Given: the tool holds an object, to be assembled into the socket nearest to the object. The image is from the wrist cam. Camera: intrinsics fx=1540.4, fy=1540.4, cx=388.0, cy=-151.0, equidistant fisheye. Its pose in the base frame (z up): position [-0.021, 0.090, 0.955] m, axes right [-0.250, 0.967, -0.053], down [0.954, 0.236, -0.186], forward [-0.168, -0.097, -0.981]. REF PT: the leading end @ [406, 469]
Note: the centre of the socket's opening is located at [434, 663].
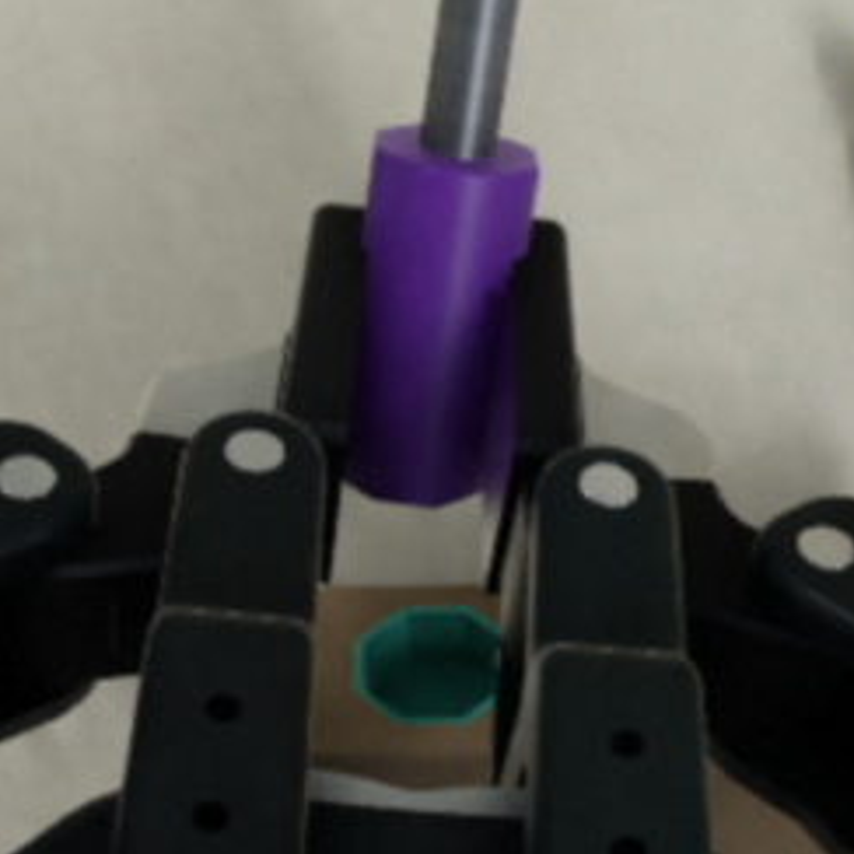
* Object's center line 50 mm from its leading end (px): [474, 33]
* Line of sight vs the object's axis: 62 degrees
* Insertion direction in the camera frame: [0.05, 0.94, 0.33]
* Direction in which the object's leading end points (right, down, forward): [-0.13, 0.99, 0.09]
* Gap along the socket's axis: 37 mm
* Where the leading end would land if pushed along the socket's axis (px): [418, 678]
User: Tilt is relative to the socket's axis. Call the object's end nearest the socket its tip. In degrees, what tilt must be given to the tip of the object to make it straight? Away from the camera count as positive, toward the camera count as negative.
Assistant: +14°
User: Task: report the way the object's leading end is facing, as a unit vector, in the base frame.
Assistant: [0.96, 0.09, -0.26]
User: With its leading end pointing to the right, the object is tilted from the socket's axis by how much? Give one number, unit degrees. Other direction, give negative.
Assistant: -11
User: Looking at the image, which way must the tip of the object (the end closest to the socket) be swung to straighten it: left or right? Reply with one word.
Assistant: right
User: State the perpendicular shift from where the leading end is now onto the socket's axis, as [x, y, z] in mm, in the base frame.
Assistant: [-1.7, 1.4, -2.2]
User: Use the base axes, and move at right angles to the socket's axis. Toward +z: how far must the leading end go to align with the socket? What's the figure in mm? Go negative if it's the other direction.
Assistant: -2
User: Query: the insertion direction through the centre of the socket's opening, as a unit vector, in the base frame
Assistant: [0.83, 0.24, -0.50]
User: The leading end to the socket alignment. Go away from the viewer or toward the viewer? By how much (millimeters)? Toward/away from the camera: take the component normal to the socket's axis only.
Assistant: Away, 2 mm
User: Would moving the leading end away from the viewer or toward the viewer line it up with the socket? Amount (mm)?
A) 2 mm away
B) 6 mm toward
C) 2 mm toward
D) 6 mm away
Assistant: A
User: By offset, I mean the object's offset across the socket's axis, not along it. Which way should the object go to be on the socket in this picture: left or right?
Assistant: right
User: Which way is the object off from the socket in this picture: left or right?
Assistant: left
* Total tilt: 17 degrees
